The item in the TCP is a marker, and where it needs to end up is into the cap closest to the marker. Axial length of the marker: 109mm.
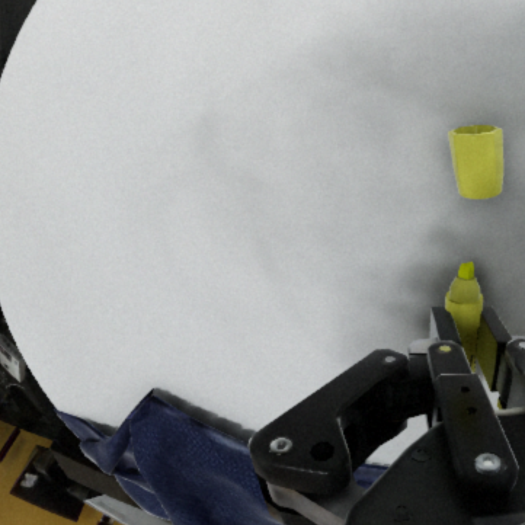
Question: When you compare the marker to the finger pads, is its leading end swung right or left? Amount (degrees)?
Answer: 0 deg
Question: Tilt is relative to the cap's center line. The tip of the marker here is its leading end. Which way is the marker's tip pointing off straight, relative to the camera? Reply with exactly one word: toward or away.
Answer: away
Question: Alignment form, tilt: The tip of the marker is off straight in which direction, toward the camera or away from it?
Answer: The tip is off straight by 10° away from the camera.
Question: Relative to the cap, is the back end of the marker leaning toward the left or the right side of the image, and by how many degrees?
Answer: Toward the left side, 7 degrees
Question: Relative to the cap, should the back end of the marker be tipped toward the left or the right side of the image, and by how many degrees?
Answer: Toward the right side, 7 degrees
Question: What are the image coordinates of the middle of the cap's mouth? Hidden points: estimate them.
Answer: (480, 191)
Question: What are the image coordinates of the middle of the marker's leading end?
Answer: (468, 261)
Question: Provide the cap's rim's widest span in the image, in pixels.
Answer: 39 px
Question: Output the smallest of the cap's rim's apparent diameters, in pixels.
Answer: 14 px
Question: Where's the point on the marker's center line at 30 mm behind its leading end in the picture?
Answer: (463, 325)
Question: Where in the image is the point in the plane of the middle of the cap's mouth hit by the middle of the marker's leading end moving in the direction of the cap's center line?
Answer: (462, 193)
